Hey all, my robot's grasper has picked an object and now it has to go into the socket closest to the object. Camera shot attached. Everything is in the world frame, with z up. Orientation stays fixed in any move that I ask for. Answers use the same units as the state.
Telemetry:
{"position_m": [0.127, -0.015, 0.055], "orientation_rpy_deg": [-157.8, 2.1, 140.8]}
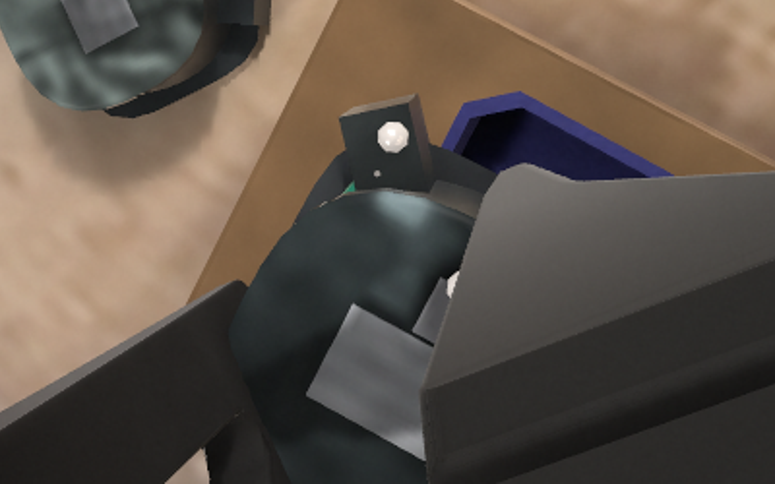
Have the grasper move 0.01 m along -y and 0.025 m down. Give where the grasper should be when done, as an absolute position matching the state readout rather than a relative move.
[0.127, -0.025, 0.030]
